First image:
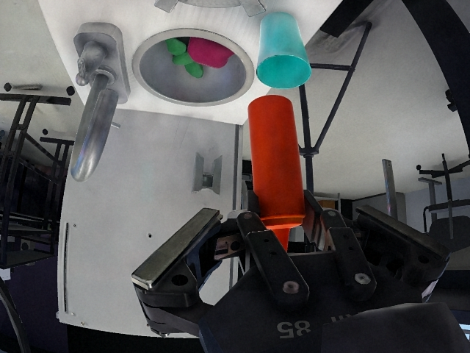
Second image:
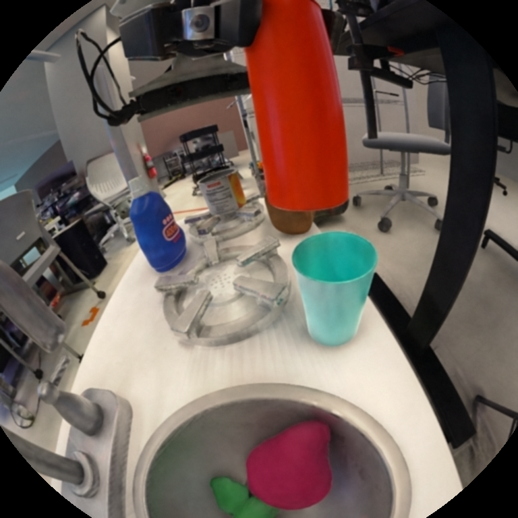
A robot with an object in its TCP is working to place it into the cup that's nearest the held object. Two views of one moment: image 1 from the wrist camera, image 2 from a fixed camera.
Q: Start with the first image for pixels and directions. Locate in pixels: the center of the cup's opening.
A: (284, 73)
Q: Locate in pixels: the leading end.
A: (270, 106)
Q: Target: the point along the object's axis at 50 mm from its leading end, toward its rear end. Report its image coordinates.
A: (276, 167)
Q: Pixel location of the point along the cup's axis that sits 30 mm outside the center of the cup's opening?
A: (286, 101)
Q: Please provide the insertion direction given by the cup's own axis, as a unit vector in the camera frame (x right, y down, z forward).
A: [0.04, -0.97, 0.25]
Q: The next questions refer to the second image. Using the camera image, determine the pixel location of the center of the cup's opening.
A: (334, 253)
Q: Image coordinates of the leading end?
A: (308, 197)
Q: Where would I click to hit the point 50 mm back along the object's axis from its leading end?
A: (294, 83)
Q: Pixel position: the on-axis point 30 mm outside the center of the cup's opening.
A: (332, 201)
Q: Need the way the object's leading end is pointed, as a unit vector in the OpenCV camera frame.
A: [0.16, 0.83, 0.53]
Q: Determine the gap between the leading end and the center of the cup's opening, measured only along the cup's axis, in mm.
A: 35.9 mm
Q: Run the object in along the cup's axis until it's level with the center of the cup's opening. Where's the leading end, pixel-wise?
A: (315, 262)
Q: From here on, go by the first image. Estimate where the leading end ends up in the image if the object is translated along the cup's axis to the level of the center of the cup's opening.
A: (268, 71)
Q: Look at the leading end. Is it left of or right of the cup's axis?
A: Left
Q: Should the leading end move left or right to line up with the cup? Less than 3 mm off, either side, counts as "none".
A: Right
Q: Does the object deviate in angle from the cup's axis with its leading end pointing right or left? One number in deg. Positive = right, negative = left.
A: -4
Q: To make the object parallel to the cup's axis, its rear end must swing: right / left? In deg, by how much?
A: Left, 4°
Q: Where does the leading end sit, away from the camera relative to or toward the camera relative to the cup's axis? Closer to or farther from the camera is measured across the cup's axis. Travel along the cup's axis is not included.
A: Toward
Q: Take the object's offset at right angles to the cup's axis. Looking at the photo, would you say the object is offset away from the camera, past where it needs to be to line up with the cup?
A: No
